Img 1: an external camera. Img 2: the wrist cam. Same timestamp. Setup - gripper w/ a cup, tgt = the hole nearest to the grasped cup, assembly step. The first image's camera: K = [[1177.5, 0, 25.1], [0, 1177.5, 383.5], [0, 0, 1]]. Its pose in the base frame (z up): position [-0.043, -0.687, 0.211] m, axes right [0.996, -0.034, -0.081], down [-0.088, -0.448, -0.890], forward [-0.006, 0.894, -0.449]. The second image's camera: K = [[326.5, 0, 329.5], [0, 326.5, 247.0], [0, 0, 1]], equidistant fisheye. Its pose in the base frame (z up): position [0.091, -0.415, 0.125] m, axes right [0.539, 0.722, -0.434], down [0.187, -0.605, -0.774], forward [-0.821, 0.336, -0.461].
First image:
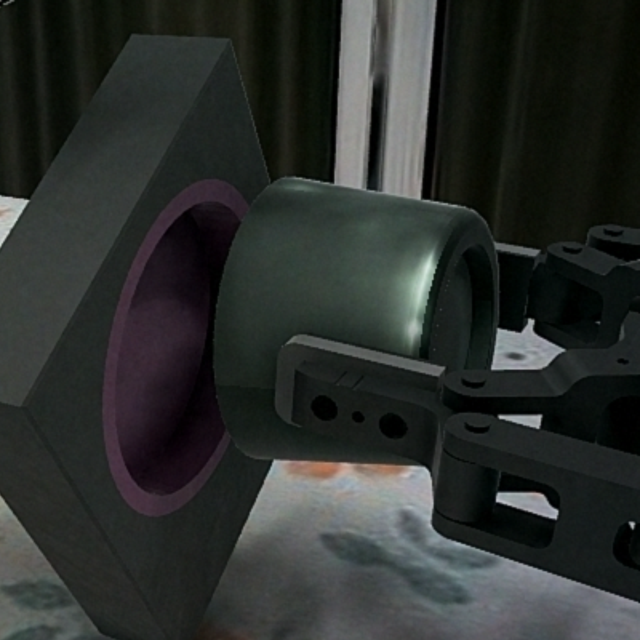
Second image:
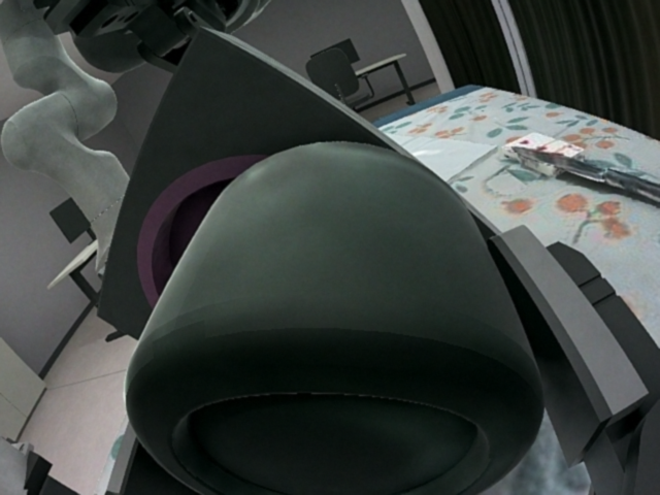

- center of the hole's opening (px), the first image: (191, 350)
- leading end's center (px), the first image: (279, 319)
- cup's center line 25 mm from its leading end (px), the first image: (367, 329)
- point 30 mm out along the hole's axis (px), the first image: (298, 372)
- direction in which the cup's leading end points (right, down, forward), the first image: [-0.80, -0.13, 0.58]
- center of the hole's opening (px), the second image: (266, 296)
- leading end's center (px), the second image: (338, 294)
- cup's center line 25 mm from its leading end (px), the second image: (335, 366)
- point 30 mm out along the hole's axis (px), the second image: (248, 371)
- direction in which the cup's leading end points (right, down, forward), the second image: [0.05, -0.46, 0.89]
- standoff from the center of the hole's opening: 13.6 mm
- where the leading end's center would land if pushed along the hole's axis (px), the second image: (337, 265)
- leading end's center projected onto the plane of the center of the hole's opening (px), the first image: (234, 311)
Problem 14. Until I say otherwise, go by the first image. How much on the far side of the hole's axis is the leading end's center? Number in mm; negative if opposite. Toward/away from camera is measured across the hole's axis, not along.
+22.3
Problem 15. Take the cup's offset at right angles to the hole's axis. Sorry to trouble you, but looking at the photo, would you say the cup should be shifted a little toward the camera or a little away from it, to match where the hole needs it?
toward
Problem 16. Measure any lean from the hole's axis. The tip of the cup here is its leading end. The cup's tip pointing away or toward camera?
away
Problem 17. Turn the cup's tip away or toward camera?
toward
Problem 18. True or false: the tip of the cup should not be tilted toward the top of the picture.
False
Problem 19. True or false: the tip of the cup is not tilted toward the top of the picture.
True
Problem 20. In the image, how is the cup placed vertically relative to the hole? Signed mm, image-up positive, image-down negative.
+12.6 mm
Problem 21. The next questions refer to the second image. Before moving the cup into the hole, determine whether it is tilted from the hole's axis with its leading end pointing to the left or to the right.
right
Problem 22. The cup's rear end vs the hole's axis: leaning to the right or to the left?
left
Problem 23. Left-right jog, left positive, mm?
20.5 mm
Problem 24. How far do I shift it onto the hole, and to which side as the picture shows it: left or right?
20.5 mm to the left
